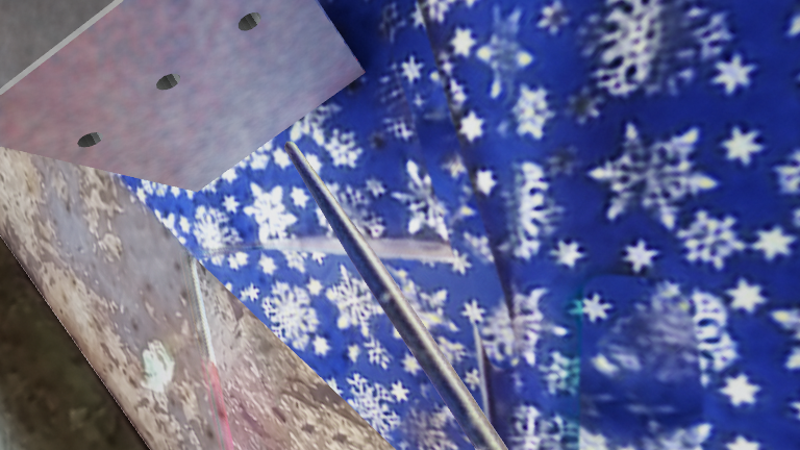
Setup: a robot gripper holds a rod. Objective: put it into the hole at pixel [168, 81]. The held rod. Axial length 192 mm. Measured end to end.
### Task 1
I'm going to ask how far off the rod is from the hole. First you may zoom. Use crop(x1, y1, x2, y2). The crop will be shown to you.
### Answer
crop(60, 0, 390, 330)
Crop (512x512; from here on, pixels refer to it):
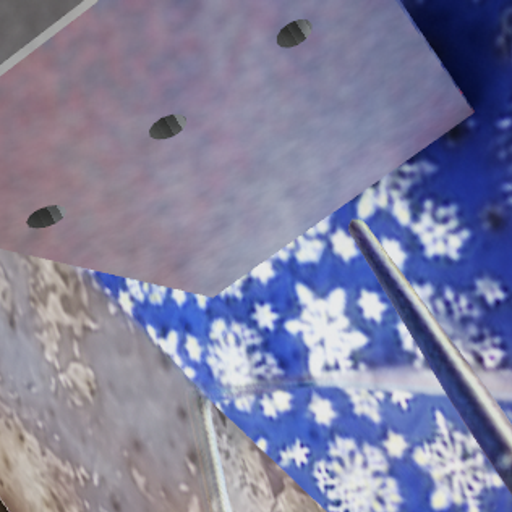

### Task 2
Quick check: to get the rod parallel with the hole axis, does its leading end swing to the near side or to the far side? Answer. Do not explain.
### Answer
near side

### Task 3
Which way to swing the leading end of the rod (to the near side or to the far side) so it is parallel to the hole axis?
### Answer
near side

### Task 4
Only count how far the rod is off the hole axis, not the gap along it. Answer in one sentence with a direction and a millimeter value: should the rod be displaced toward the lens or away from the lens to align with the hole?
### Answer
It should be displaced 0.8 mm toward the lens.

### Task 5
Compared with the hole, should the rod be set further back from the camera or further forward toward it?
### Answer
Further forward
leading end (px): (351, 219)
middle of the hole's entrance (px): (168, 127)
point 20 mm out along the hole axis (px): (241, 248)
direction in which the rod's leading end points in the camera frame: [-0.55, -0.80, 0.25]
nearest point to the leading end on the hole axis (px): (255, 271)
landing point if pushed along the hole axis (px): (263, 80)
